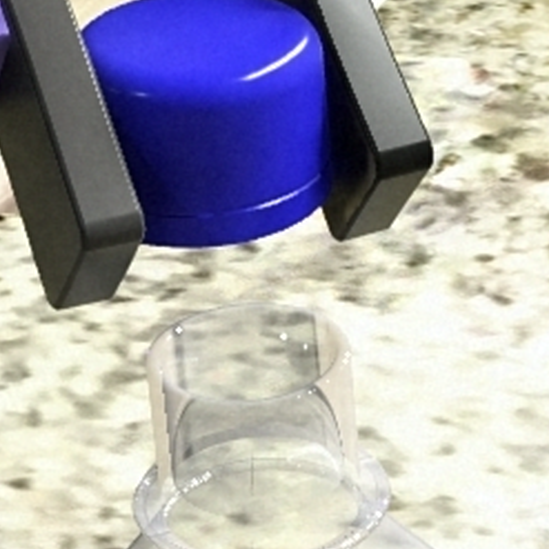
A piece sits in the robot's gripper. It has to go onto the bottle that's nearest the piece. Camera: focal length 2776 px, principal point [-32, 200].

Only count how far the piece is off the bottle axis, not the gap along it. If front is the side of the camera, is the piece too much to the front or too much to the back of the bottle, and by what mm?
Too much to the front, 10 mm.

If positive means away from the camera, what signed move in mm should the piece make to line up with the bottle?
+10 mm

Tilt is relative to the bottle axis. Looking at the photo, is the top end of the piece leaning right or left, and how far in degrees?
Right, 2°

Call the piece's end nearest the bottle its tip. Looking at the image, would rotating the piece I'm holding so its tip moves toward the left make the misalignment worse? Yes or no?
Yes

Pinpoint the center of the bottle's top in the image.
[247, 353]

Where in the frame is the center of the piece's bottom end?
[201, 188]

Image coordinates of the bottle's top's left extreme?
[144, 363]

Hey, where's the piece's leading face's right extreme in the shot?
[332, 179]

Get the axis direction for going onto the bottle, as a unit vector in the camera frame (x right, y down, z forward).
[0.12, 0.88, 0.45]

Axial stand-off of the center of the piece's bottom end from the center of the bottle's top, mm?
29 mm

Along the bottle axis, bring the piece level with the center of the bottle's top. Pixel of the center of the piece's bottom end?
[222, 399]

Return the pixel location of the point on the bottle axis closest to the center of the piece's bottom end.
[228, 146]
